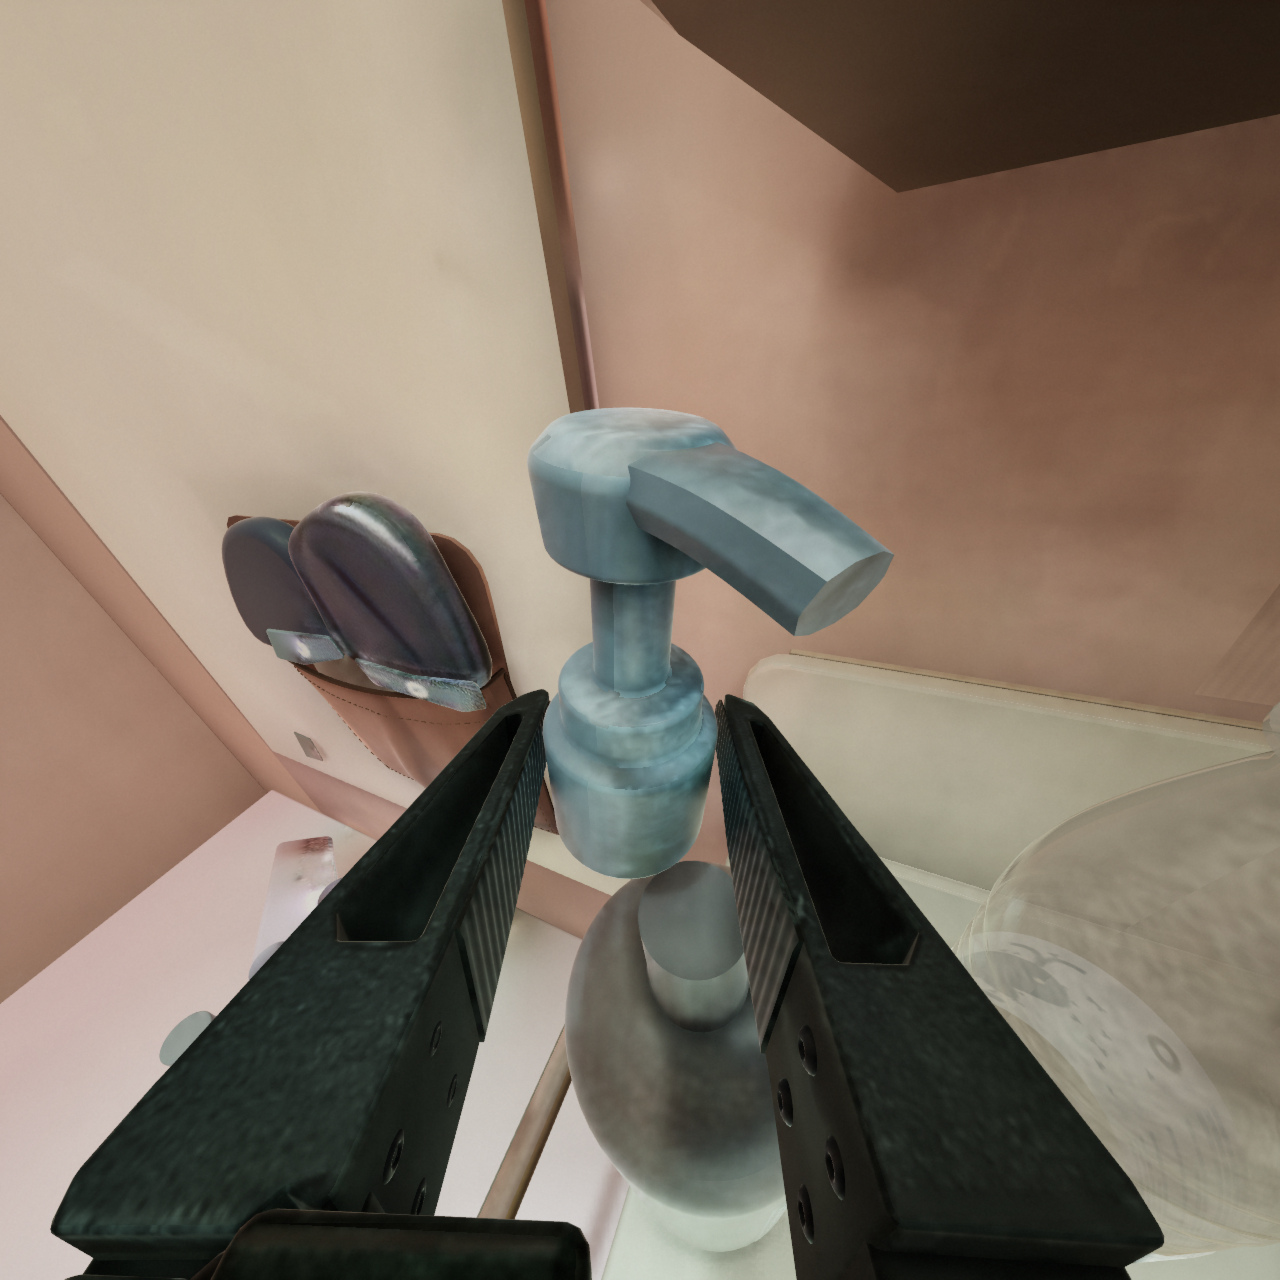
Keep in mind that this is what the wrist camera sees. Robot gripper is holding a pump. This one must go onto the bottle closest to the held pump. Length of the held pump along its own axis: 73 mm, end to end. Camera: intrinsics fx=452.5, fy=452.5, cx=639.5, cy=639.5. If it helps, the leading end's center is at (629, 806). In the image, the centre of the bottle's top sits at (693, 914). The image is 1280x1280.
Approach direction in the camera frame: [0.10, 0.82, 0.56]
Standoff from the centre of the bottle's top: 23.5 mm
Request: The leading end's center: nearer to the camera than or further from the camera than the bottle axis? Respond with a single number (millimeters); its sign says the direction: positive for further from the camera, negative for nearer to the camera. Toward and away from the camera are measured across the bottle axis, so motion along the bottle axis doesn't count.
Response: 11.4
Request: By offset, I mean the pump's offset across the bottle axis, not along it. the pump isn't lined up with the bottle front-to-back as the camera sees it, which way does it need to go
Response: forward, toward the camera
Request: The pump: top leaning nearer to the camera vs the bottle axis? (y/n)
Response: Yes
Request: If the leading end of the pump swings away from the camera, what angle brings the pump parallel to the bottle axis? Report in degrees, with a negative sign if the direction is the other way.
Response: -3
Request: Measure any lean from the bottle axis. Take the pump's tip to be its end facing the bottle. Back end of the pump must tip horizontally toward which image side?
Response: Left
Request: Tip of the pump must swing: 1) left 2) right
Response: 2
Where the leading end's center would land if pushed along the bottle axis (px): (640, 869)
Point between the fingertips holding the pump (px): (636, 719)
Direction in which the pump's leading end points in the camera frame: [-0.02, 0.80, 0.59]
